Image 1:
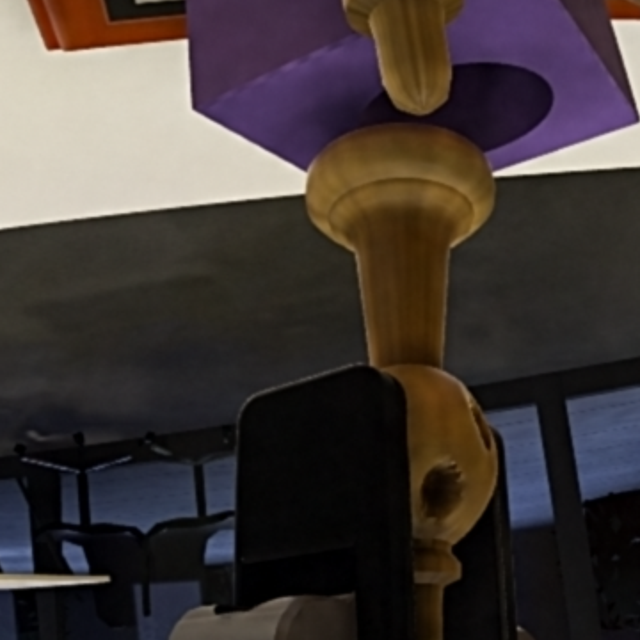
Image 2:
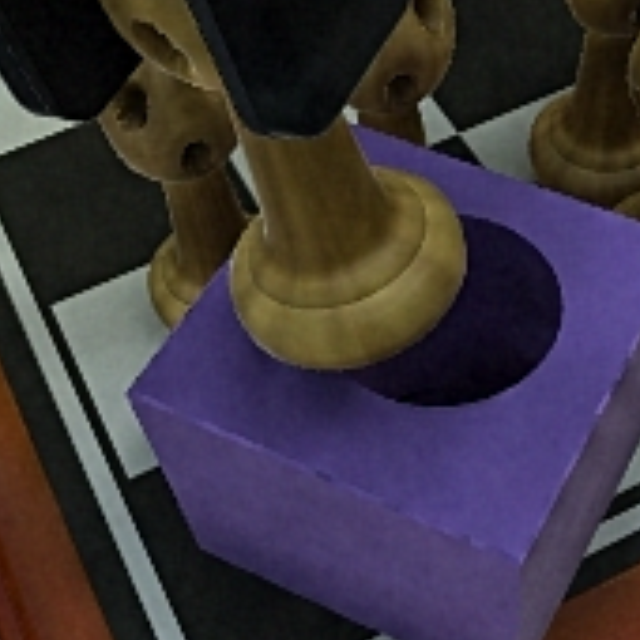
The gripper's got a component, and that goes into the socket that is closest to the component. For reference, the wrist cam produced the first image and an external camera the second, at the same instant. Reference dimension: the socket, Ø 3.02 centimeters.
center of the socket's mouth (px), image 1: [456, 115]
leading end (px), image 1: [399, 175]
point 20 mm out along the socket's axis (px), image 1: [480, 236]
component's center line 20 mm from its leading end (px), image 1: [404, 299]
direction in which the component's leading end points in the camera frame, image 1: [-0.02, -0.90, 0.44]
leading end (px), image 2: [354, 282]
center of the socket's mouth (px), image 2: [440, 305]
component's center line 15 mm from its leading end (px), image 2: [314, 186]
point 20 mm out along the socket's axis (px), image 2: [433, 190]
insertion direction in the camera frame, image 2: [0.05, 0.50, 0.87]
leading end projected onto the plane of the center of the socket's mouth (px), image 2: [362, 333]
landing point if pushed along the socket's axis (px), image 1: [389, 117]
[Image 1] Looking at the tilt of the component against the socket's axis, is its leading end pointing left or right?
right
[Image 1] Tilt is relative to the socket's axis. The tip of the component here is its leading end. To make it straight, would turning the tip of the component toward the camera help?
Yes
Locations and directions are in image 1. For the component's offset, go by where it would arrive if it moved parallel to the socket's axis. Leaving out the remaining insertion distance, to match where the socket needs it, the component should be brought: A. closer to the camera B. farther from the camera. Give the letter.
B
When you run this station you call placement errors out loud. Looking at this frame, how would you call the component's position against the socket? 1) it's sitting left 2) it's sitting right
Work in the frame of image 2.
1
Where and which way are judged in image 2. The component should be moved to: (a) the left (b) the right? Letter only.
b
